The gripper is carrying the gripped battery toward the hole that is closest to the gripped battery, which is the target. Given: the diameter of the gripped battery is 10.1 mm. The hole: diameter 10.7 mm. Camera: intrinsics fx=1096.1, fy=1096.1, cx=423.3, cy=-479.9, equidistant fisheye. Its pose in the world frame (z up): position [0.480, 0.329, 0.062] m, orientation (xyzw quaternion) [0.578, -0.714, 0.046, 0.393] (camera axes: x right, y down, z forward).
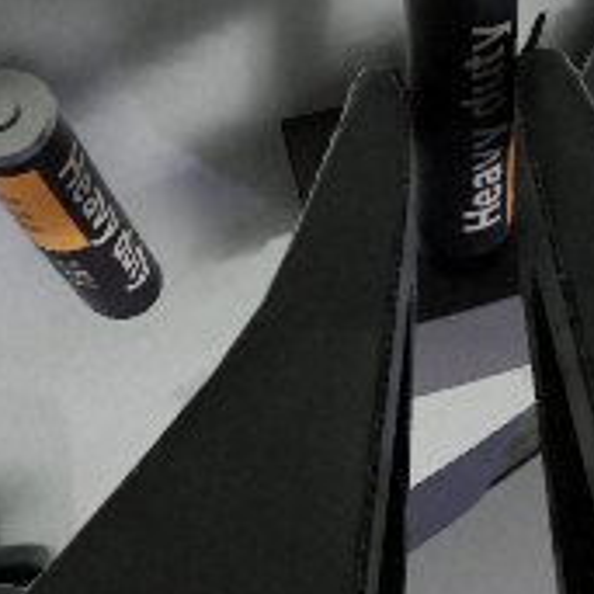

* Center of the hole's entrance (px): (464, 234)
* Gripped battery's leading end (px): (464, 227)
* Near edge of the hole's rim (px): (463, 277)
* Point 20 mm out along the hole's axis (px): (465, 158)
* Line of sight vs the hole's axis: 22°
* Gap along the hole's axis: 1.3 mm
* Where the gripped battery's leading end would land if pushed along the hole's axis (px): (464, 232)
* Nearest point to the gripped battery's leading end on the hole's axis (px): (464, 229)

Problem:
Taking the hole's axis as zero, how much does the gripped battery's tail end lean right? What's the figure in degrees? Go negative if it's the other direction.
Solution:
-1

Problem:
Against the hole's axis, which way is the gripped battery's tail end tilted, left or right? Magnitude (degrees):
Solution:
1° left

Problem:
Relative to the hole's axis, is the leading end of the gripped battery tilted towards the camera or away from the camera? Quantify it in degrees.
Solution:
12° towards

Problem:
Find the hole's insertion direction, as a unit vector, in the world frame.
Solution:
[-1.00, 0.00, 0.00]

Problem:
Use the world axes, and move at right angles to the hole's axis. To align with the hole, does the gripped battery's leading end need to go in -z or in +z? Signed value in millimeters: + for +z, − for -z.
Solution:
0.2

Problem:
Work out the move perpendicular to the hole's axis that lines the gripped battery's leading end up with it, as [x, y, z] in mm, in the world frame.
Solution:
[0.0, 0.2, 0.2]
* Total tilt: 12°
